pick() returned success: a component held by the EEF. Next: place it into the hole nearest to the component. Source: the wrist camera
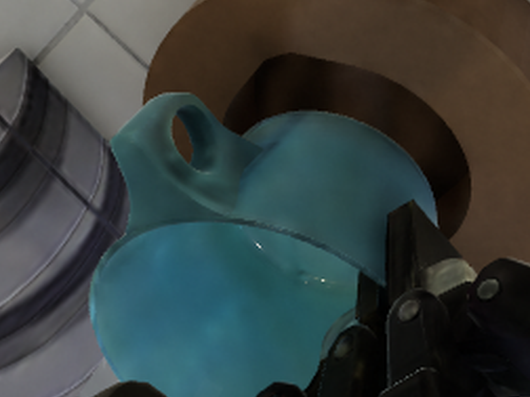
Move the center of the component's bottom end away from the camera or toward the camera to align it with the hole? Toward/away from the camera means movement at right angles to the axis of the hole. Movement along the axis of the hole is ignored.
toward
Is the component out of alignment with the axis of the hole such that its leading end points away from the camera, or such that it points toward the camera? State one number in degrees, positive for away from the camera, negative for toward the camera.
1
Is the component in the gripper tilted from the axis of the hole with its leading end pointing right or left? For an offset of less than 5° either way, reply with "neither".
neither
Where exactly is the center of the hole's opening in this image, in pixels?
(340, 170)
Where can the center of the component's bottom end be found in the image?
(331, 194)
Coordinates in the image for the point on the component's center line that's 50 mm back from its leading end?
(280, 317)
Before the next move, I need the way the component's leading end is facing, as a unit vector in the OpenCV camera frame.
[0.29, -0.46, 0.84]
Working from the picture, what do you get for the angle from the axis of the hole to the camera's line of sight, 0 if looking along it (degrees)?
44°
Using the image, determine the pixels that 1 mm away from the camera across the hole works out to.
2.3
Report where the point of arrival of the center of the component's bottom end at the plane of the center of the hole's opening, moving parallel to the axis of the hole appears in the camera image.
(334, 187)
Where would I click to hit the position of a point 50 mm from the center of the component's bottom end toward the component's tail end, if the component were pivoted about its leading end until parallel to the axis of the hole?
(278, 318)
